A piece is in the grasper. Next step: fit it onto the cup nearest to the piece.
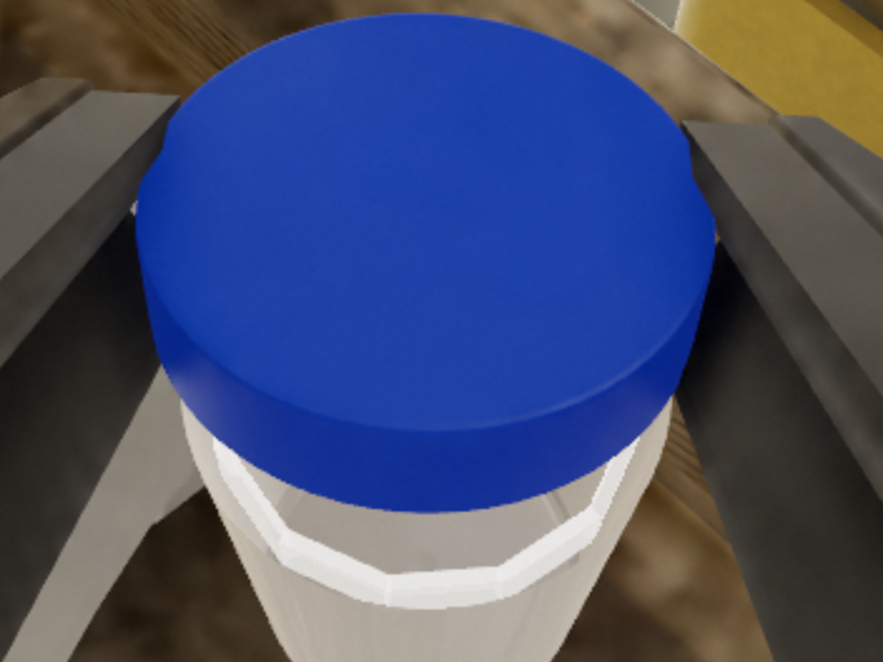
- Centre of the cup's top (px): [426, 382]
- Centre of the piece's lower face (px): [424, 284]
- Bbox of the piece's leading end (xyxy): [149, 100, 696, 512]
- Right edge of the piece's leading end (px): [695, 294]
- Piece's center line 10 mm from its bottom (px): [427, 199]
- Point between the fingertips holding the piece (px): [426, 219]
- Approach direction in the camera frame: [-0.02, 0.39, 0.92]
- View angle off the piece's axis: 42 degrees
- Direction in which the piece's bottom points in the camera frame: [-0.04, 0.57, 0.82]
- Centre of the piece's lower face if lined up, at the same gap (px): [428, 320]
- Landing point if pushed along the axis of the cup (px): [422, 348]
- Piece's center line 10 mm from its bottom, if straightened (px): [425, 221]
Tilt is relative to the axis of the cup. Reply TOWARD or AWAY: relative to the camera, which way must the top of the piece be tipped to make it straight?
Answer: TOWARD
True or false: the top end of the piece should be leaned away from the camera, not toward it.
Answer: False
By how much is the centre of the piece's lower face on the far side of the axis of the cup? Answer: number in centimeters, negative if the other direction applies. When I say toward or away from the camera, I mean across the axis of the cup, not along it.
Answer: 0.34
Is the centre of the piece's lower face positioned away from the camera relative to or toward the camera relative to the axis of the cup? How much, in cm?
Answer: 0.34 cm away
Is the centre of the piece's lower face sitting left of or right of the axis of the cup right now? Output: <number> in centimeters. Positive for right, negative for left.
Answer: -0.05
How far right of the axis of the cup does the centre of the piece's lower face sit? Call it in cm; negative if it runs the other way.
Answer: -0.05
